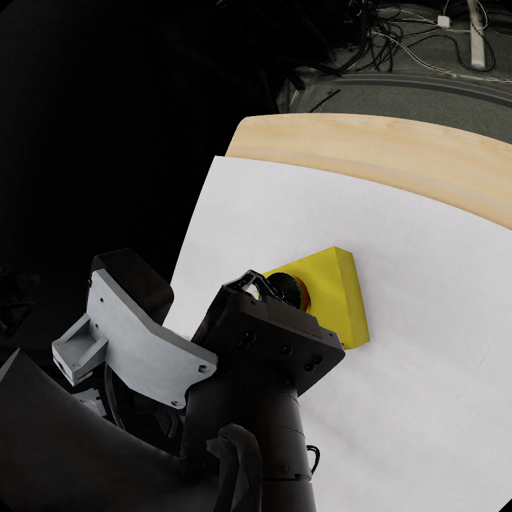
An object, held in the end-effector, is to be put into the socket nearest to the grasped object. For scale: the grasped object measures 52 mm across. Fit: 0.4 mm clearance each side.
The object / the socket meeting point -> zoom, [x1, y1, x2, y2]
[210, 240, 340, 370]
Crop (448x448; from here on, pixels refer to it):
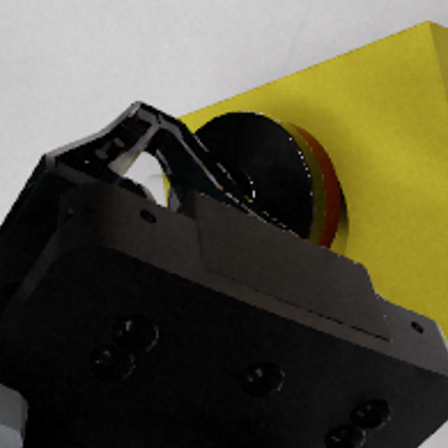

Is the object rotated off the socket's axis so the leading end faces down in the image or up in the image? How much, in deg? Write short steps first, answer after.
Leading end at (269, 203)
30 mm back along its center line: (202, 203)
If it were straight, that would be at (200, 202)
The difference has a component of 1.3 px down in the image
At about 3.74 px/mm, that's 1.3 / 3.74 = 0.3 mm
Its tail end leans asin(0.3 / 30) = 1° that way, so its leading end points up in the image
So: 1 degree up

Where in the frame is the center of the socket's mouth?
(272, 225)

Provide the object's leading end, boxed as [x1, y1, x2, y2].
[205, 120, 340, 287]

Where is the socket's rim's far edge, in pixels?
(205, 224)

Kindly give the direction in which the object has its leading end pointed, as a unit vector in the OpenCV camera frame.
[0.69, 0.14, 0.71]

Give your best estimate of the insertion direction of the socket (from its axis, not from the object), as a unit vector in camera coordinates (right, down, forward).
[0.71, 0.14, 0.69]

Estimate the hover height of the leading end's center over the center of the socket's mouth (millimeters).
0.9

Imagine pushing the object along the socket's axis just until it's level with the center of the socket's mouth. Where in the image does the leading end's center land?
(270, 203)

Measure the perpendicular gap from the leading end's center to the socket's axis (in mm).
6.5
